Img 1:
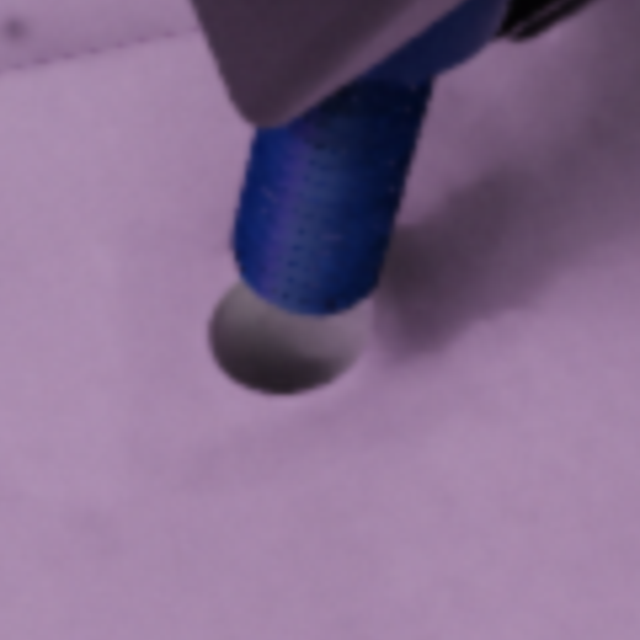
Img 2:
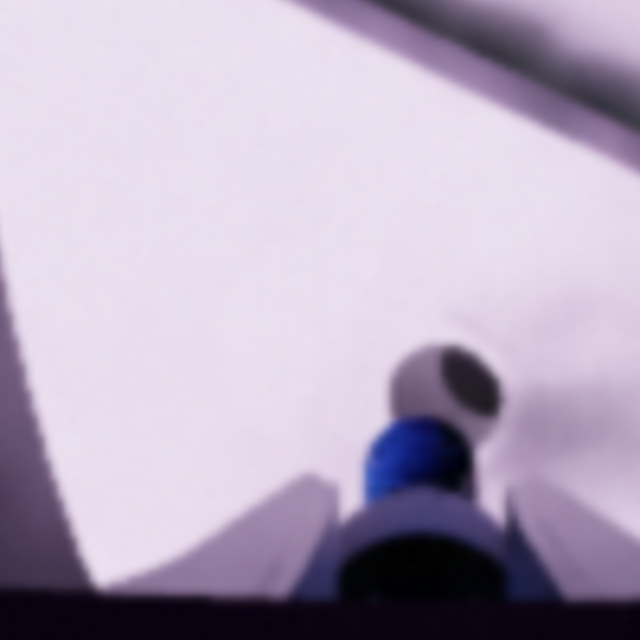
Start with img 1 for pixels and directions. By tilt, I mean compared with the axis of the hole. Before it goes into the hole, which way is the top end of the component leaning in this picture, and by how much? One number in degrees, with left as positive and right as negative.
-18°
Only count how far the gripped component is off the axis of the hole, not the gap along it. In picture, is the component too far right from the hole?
Yes
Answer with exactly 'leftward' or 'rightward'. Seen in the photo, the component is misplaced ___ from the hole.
rightward
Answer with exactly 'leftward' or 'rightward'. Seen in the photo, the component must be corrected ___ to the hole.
leftward
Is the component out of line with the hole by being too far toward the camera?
Yes
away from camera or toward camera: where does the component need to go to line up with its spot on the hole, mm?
away from camera, 2.5 mm
